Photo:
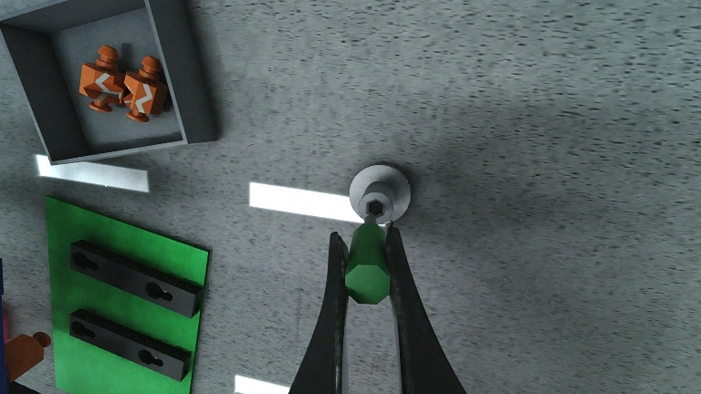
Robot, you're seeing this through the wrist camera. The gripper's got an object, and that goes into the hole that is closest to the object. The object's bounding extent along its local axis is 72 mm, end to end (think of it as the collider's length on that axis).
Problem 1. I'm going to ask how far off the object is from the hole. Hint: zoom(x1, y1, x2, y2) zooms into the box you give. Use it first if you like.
zoom(330, 160, 430, 260)
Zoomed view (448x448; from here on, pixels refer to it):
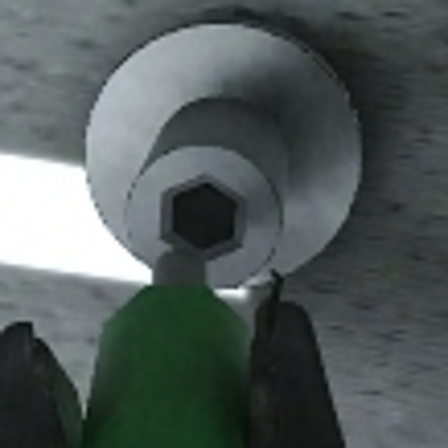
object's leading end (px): (180, 255)
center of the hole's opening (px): (203, 219)
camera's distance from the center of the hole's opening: 18.0 cm
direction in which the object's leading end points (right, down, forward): [0.08, -0.27, 0.96]
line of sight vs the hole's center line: 18°
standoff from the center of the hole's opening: 11.3 mm
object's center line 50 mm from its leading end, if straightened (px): (128, 422)
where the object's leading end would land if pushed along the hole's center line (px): (189, 230)
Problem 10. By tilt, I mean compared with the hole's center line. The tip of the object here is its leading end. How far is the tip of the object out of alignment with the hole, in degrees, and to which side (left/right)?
5 degrees, left
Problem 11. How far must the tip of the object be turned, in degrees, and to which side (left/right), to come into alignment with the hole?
5 degrees, right
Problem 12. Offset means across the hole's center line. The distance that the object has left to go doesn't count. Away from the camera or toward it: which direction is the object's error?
Away from the camera.
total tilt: 5°
